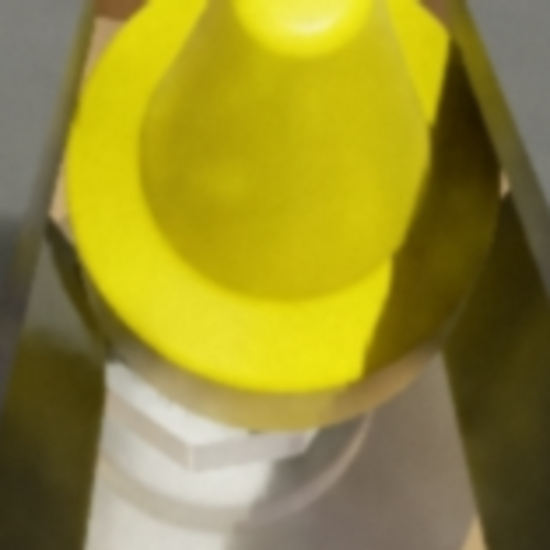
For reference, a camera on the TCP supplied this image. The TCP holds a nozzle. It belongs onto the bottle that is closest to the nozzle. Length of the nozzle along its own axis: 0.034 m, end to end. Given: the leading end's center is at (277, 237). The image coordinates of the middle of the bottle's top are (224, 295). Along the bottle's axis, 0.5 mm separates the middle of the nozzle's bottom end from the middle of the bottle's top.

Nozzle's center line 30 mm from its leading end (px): (299, 18)
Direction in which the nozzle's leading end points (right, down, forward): [-0.01, 0.01, 1.00]
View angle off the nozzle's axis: 15 degrees
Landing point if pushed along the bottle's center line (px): (276, 240)
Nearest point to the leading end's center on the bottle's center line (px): (224, 293)
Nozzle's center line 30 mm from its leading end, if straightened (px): (300, 15)
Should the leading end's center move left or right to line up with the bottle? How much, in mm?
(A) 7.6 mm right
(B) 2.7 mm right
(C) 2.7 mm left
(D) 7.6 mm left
C
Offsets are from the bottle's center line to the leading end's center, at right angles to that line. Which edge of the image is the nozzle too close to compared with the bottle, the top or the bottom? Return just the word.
top
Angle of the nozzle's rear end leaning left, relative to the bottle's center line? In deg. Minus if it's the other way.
0
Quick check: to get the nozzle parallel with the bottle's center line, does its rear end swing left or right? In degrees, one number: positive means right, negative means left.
0
